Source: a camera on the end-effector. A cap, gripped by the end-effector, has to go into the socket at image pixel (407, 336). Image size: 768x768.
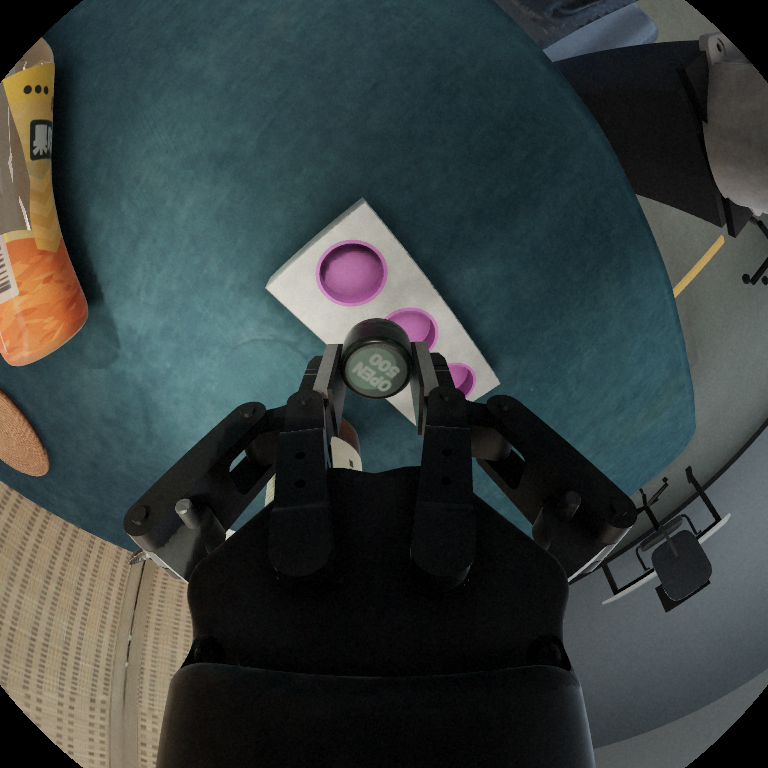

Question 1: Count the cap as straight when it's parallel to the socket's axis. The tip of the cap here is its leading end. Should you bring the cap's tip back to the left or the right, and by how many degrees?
The left, 6°

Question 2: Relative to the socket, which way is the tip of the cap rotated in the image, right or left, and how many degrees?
Right, 6 degrees

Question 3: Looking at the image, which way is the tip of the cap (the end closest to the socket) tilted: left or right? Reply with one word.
right

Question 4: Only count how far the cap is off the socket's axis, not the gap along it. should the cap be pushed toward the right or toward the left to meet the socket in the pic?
toward the right

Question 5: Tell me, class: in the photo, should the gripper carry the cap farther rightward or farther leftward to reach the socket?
It should carry it farther rightward.

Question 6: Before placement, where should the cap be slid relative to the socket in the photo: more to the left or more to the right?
It should be slid more to the right.

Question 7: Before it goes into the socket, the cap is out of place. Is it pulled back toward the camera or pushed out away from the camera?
Pulled back

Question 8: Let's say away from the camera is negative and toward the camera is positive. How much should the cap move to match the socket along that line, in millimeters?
-22.4 mm

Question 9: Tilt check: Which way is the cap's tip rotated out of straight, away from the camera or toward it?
The tip is rotated 5° away from the camera.

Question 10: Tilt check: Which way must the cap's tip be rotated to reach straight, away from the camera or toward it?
The tip must be rotated 5° toward the camera.
